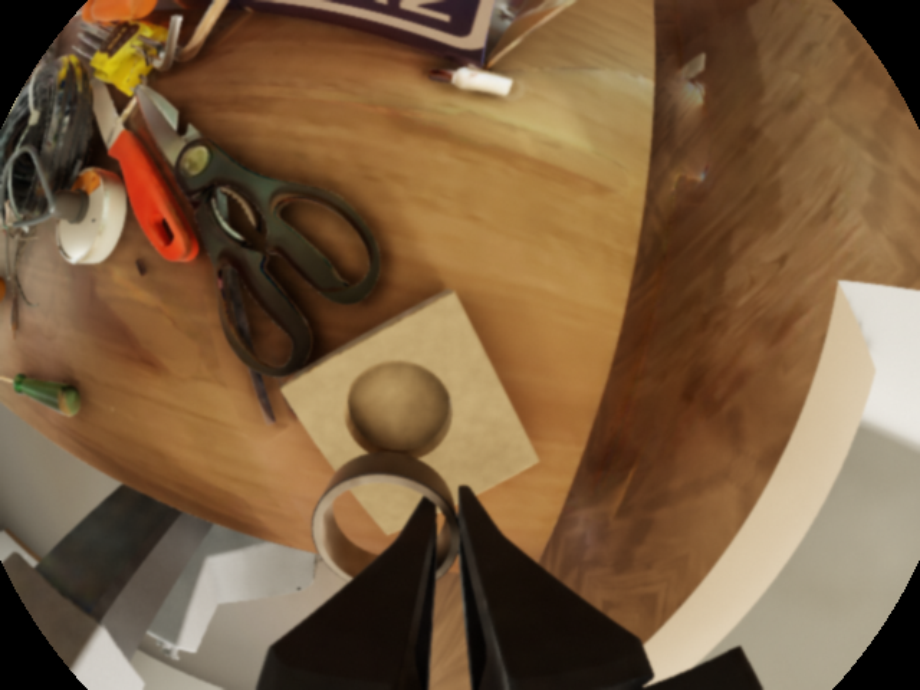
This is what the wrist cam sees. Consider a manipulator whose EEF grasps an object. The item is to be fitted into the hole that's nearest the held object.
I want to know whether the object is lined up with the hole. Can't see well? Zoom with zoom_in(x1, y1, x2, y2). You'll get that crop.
zoom_in(250, 310, 600, 660)
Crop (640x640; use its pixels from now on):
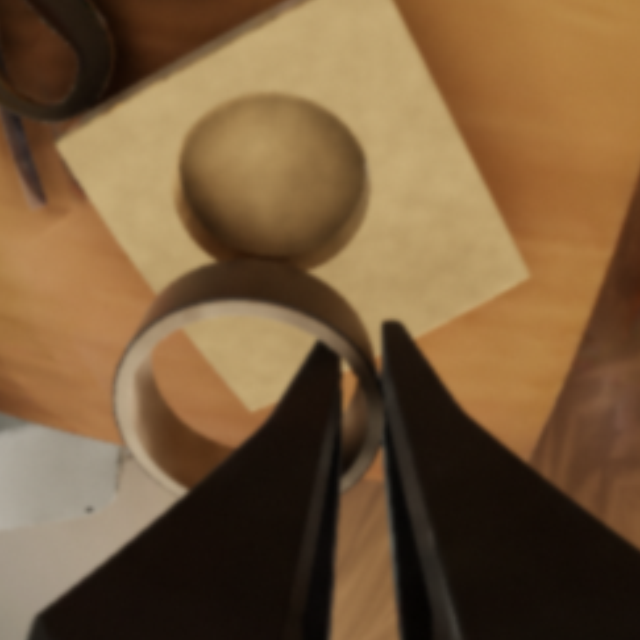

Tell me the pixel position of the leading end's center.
(253, 368)

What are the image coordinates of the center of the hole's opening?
(270, 189)

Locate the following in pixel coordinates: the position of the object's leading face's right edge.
(373, 376)

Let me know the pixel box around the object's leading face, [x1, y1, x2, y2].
[136, 258, 374, 461]

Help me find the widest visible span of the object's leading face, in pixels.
240 px

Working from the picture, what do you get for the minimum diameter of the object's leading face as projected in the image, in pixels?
201 px

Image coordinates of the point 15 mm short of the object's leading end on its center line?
(248, 411)

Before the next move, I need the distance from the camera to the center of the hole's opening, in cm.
14.6 cm

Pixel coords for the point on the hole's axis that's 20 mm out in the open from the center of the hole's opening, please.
(267, 227)

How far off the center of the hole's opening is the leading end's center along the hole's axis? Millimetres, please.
38.0 mm

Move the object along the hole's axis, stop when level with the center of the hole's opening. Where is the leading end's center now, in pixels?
(260, 270)

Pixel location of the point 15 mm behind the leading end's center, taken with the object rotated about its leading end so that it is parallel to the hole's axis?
(250, 422)

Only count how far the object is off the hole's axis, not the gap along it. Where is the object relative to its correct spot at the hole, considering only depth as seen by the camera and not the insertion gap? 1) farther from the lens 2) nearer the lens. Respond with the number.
1

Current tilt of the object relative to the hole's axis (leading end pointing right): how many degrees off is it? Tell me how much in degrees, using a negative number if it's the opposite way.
2

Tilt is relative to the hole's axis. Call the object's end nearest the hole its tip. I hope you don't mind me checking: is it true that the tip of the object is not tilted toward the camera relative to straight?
Yes

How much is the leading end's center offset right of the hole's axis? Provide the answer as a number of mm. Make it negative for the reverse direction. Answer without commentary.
-0.8
